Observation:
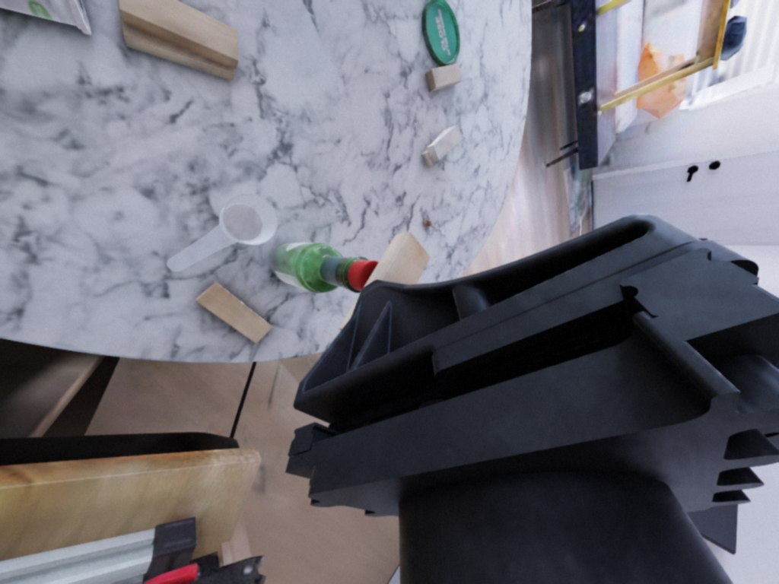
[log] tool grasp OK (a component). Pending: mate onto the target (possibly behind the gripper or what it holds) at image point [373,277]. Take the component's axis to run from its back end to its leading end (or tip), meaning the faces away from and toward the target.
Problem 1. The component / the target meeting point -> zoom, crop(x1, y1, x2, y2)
crop(290, 200, 470, 380)
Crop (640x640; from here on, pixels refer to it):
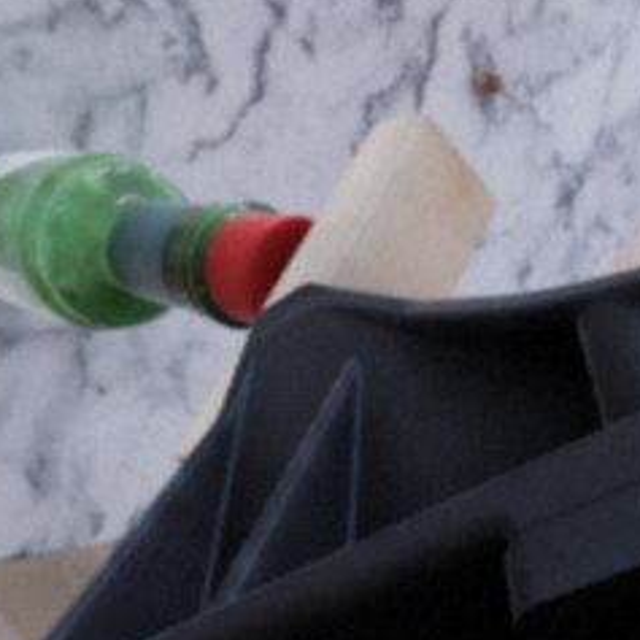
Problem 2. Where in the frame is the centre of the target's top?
(297, 274)
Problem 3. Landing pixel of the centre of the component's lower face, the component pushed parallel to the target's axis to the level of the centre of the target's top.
(289, 308)
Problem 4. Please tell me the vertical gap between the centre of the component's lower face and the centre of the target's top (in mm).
11.9
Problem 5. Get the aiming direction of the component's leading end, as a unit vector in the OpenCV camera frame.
[-0.65, 0.02, 0.76]
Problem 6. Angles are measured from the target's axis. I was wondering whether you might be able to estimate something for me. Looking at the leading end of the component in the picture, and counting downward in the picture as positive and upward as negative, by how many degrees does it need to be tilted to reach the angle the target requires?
-9°
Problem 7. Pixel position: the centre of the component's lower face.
(325, 317)
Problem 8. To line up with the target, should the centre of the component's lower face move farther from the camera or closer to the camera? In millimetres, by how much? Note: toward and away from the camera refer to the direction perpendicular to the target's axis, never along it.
0.4 mm farther
